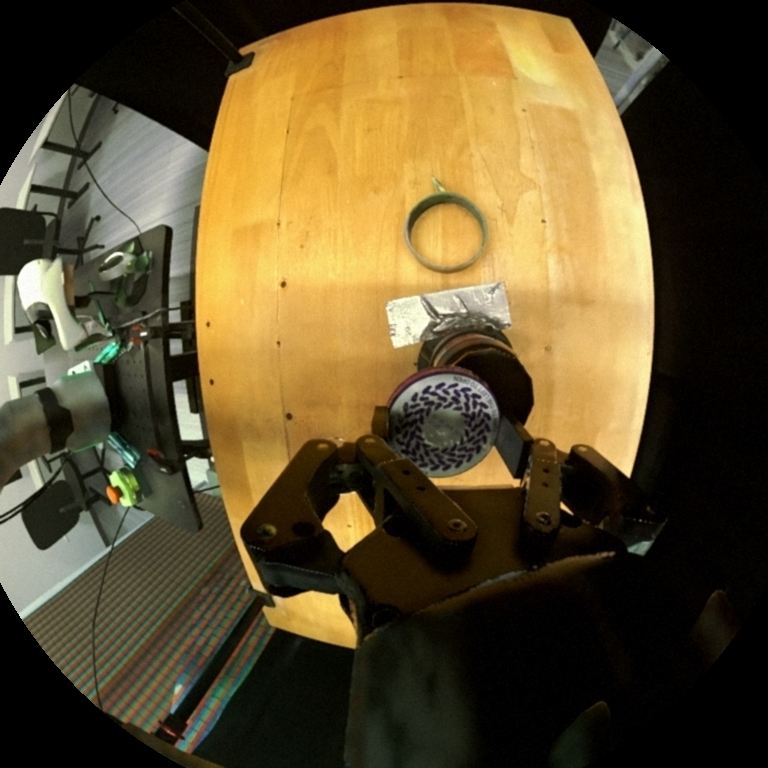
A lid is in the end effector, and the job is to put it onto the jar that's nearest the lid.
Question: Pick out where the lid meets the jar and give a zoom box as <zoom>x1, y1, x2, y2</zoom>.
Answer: <zoom>270, 250, 580, 560</zoom>
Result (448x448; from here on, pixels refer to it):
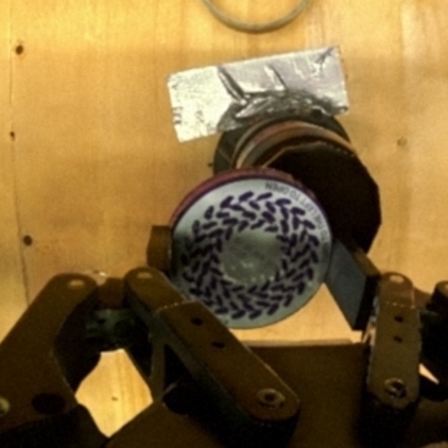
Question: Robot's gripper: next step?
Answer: Tilt the lid's tail end 8° to the left and 9° toward the viewer, pivoting on its leading end. Move the lid 30 mm to the right and 2 mm toward the viewer. Then guide it straight on.
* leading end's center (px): x=248, y=249
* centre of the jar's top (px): x=314, y=216
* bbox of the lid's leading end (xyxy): [163, 166, 328, 319]
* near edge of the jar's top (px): x=296, y=146
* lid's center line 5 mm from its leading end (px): x=250, y=254
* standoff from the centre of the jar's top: 14 mm
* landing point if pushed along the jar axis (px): x=248, y=239
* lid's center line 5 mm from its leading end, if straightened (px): x=247, y=253
